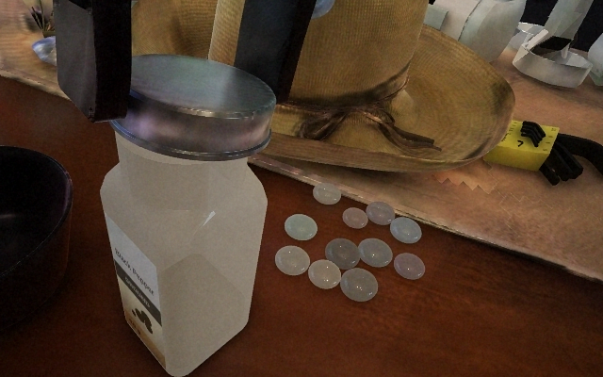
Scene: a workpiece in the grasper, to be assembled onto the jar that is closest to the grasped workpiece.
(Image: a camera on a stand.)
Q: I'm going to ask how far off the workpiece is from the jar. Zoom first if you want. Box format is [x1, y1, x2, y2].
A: [10, 0, 300, 290]
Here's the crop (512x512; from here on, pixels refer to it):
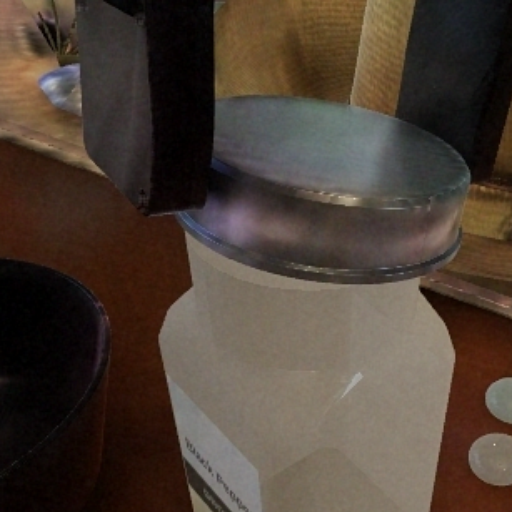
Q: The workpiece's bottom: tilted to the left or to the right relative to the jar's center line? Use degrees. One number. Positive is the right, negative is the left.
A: -6
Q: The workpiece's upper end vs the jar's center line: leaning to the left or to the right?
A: right
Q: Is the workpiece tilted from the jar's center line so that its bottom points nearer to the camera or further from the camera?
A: nearer
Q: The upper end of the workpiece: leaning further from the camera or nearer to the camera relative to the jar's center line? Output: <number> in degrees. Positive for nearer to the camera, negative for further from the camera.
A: -6
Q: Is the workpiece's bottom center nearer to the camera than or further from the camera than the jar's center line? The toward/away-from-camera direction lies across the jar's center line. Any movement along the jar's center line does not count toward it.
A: nearer
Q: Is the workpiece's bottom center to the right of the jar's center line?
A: yes
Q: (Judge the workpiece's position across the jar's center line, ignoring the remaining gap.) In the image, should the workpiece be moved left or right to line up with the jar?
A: Left
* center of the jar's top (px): [309, 221]
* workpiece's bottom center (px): [324, 214]
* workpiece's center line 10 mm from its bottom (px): [331, 153]
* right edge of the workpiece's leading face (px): [460, 230]
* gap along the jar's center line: 3.7 mm
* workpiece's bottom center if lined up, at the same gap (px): [309, 201]
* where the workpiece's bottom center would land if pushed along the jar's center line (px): [325, 234]
